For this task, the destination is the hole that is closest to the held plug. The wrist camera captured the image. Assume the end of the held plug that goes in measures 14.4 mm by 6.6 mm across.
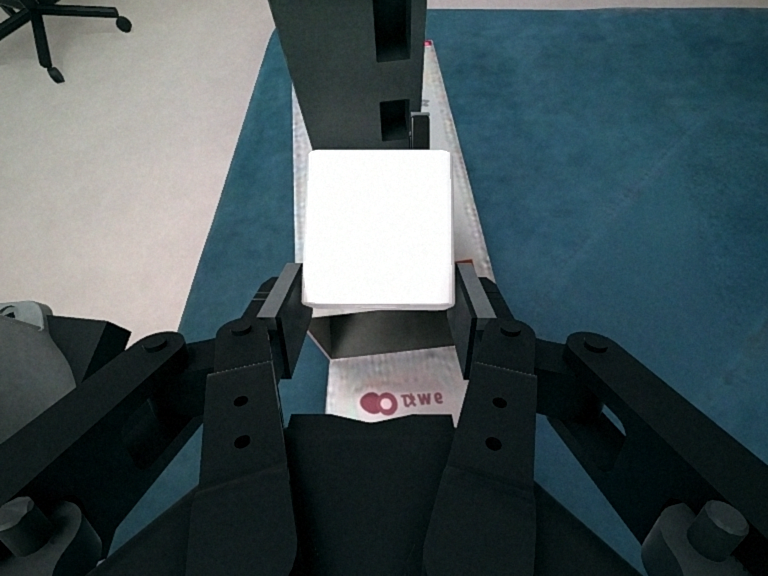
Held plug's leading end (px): (418, 122)
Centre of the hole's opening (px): (394, 121)
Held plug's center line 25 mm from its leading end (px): (419, 187)
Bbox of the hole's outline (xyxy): [379, 98, 409, 141]
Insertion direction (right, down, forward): [-0.10, -0.91, 0.40]
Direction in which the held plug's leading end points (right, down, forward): [0.01, -0.99, 0.12]
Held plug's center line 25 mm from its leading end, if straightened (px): (428, 175)
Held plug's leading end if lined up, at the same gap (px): (395, 127)
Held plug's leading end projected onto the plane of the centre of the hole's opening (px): (417, 116)
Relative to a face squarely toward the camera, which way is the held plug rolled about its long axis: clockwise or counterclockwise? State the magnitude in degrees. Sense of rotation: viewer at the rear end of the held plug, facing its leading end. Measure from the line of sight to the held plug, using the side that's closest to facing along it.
4 degrees clockwise
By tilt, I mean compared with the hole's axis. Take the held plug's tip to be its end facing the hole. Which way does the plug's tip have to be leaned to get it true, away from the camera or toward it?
Away
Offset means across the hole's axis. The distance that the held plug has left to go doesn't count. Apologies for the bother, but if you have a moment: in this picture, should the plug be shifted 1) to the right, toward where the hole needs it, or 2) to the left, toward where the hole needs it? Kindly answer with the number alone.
2
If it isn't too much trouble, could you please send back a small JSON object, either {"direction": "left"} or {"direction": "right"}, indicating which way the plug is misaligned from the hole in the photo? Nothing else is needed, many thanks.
{"direction": "right"}
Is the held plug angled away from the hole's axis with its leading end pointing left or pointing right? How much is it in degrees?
9 degrees right
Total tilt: 18 degrees
